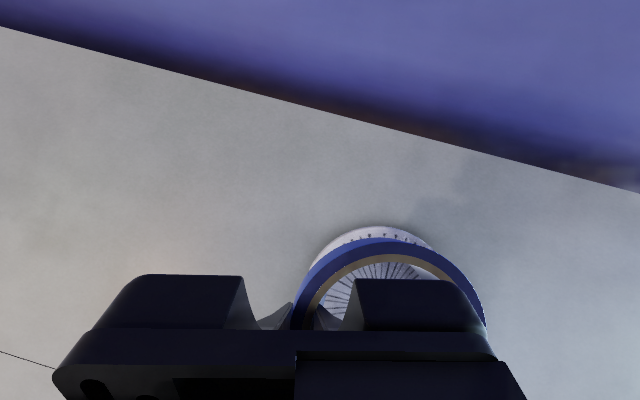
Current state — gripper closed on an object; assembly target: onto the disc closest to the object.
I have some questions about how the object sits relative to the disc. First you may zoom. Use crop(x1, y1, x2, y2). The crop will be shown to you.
crop(200, 70, 530, 400)
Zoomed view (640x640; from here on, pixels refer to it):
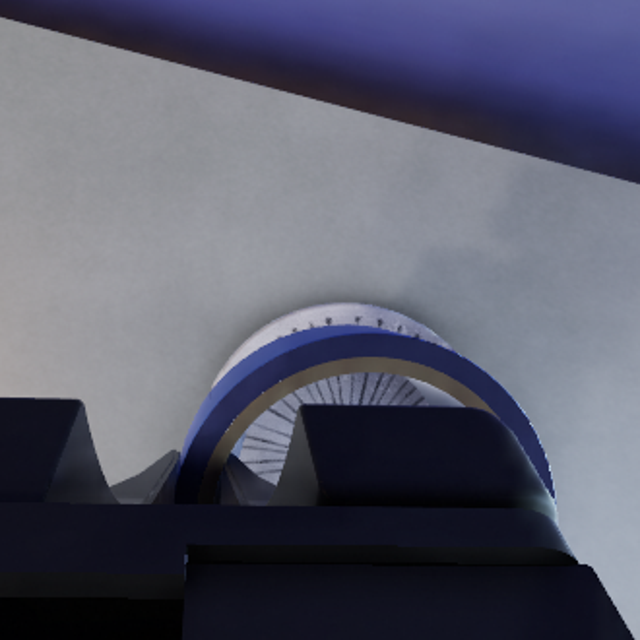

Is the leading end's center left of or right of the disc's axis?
left

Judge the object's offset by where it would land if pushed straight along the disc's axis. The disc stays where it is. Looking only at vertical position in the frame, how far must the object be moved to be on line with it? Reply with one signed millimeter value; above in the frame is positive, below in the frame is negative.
+3.1 mm

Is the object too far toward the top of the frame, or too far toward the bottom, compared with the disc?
Too far toward the bottom

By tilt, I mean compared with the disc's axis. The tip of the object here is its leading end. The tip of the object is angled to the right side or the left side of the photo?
It is angled to the left side.

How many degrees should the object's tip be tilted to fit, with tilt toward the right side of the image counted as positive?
4°

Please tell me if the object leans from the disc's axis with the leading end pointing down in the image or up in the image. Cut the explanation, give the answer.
up

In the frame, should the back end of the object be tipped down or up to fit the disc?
up

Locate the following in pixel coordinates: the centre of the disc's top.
[349, 458]

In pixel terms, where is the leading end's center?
[343, 486]

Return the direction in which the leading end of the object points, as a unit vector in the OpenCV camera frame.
[-0.06, 0.05, 1.00]

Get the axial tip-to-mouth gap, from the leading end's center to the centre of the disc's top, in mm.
21.3 mm

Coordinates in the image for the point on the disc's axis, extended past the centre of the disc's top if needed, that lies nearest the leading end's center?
[364, 475]

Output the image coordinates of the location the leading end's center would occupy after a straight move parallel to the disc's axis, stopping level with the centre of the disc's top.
[331, 467]
